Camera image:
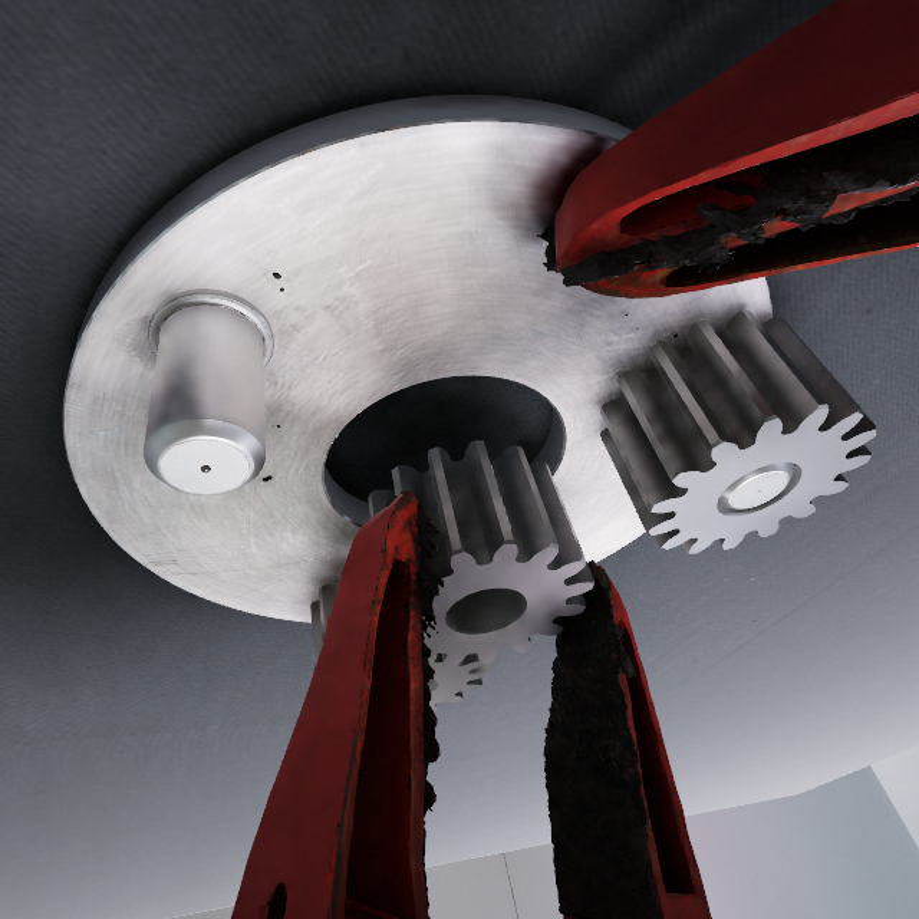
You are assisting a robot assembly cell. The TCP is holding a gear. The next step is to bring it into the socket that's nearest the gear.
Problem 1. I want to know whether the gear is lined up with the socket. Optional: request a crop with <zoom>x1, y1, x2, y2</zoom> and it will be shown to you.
<zoom>230, 320, 650, 740</zoom>
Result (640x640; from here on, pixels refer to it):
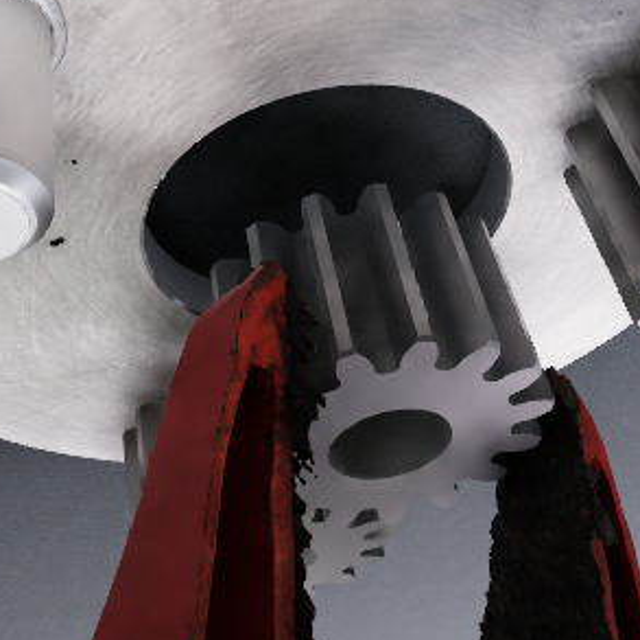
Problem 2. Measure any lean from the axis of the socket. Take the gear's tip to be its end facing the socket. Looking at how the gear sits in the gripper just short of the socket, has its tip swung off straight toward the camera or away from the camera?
Its tip has swung 5° away from the camera.
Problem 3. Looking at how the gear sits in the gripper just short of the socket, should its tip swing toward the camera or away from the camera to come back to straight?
Its tip should swing 5° toward the camera.
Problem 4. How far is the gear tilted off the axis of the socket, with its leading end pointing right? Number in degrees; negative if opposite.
1
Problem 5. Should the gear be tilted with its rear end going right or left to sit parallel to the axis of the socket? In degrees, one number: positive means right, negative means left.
1
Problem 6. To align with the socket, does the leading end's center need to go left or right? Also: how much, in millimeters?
1 mm left
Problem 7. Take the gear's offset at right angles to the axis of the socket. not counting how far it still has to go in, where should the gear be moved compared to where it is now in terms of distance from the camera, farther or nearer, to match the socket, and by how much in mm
nearer, 10 mm
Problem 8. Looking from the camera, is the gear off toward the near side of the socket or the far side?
Far side
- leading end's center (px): [352, 291]
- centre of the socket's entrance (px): [331, 226]
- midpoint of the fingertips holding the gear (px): [394, 342]
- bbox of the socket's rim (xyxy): [143, 86, 507, 331]
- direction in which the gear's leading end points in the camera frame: [-0.19, -0.70, 0.69]
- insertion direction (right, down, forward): [-0.21, -0.75, 0.62]
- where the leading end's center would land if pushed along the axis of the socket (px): [346, 266]
